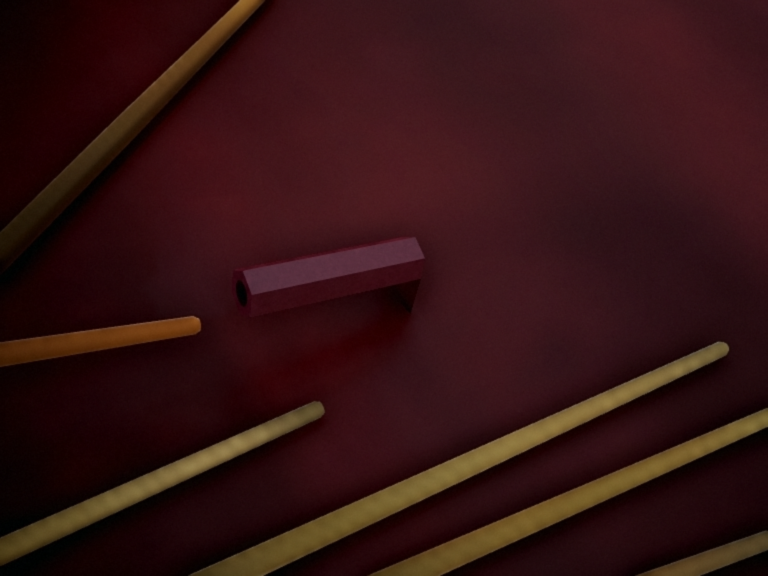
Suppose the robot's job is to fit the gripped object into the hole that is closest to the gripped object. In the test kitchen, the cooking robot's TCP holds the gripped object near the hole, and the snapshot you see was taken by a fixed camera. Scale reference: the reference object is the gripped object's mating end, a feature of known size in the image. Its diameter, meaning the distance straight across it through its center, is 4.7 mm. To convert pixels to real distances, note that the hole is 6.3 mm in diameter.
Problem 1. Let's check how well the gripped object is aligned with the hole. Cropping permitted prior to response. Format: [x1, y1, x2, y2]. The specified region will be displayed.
[40, 230, 270, 460]
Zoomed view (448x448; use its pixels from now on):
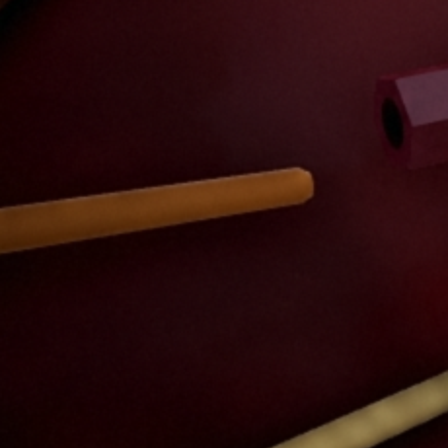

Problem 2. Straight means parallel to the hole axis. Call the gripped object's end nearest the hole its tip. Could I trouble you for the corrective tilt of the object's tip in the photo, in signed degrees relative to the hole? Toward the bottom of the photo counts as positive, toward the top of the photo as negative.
-3.8°

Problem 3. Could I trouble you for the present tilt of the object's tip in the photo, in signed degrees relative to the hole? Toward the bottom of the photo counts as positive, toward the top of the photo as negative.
+3.8°
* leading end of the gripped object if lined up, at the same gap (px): (311, 140)
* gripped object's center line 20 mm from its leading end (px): (140, 209)

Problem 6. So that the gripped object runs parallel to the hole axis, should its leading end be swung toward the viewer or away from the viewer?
toward

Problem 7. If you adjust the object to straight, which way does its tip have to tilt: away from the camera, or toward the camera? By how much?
Toward the camera, 3.4 degrees
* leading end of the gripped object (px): (308, 184)

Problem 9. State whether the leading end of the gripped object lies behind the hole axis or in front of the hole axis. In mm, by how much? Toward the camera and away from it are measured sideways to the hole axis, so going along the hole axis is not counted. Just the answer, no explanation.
4.3 mm behind

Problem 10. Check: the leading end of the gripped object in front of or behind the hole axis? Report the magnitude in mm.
4.3 mm behind
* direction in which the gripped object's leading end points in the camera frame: [0.82, -0.12, 0.55]
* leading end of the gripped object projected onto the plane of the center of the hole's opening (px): (388, 166)
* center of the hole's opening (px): (392, 123)

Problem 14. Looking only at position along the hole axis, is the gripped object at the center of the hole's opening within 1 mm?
no
